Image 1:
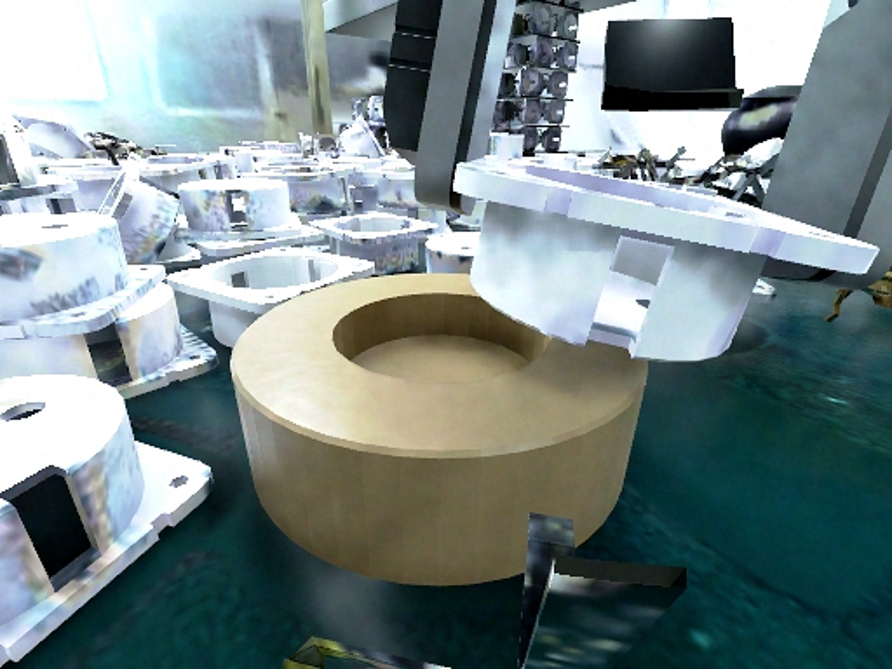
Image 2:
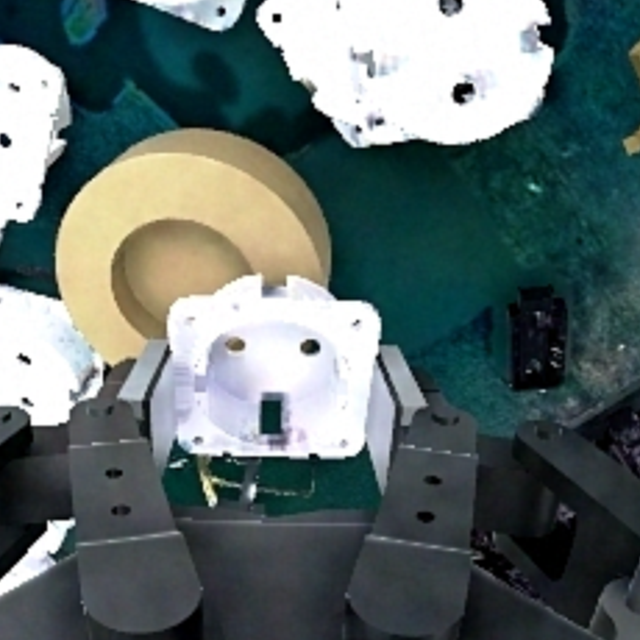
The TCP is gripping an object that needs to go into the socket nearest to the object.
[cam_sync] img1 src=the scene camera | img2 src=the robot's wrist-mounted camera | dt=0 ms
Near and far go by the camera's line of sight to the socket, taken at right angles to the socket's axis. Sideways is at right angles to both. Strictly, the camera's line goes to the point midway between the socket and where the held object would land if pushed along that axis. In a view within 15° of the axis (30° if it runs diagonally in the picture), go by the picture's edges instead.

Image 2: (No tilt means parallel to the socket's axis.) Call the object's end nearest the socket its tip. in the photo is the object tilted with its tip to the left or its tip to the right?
left

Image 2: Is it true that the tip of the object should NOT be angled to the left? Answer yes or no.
yes

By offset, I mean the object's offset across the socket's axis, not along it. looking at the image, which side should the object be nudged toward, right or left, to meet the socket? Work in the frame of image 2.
left

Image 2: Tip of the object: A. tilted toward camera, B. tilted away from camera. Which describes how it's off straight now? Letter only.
B

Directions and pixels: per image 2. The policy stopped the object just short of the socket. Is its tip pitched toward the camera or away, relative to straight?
Its tip is pitched away from the camera.

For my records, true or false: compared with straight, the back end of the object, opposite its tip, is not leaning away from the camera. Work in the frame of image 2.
True
